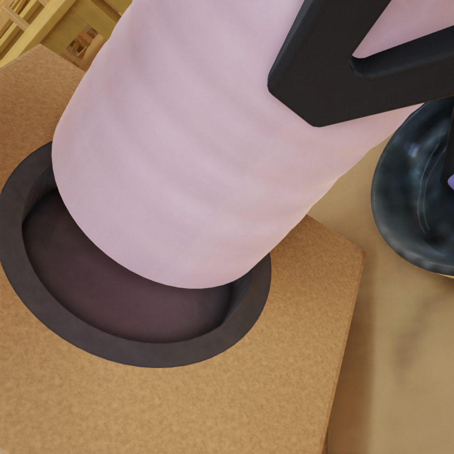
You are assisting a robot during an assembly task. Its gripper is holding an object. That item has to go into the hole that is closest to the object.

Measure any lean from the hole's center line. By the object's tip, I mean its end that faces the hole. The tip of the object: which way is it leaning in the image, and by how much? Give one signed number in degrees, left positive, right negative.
7.9°

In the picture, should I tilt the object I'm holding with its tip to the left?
No

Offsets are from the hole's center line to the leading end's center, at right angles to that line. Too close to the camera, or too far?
Too far.
